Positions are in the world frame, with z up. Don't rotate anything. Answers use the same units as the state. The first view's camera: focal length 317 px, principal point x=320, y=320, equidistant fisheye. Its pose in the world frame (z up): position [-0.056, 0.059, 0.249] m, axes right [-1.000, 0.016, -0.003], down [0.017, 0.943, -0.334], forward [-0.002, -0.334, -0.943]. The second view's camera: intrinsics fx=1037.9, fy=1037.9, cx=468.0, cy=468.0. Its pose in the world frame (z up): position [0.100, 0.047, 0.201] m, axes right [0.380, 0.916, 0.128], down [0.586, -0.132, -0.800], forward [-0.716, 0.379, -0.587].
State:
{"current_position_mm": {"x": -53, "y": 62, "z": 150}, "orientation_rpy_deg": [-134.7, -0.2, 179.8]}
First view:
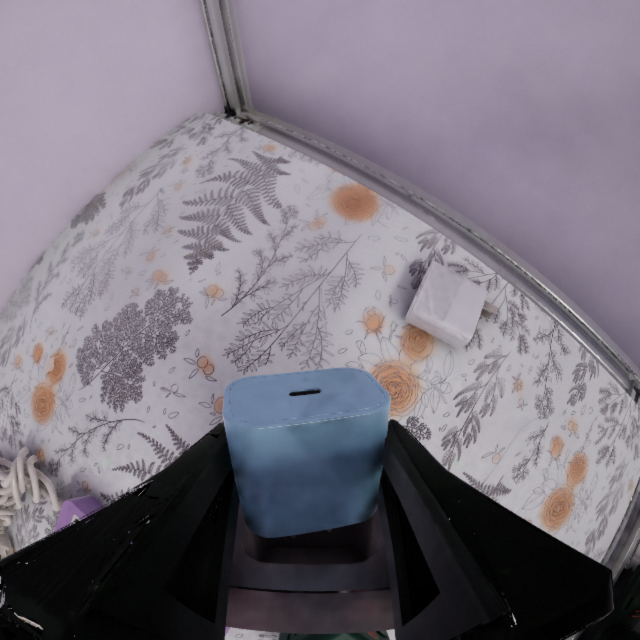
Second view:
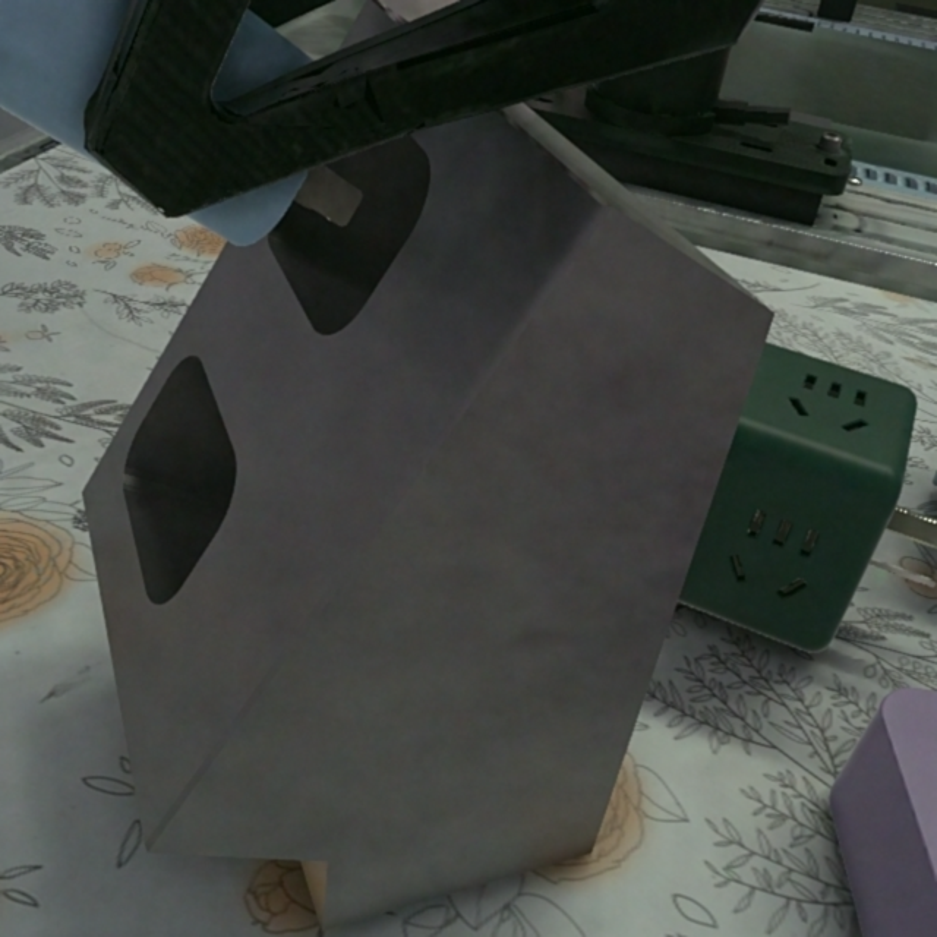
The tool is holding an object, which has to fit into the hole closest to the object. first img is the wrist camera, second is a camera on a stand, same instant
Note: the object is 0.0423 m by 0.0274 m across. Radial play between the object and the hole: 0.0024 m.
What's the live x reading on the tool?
-53
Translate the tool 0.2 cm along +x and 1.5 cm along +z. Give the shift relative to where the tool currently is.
{"x": 2, "y": 0, "z": 15}
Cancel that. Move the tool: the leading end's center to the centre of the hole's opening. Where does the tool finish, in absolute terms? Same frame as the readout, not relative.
{"x": -53, "y": 63, "z": 150}
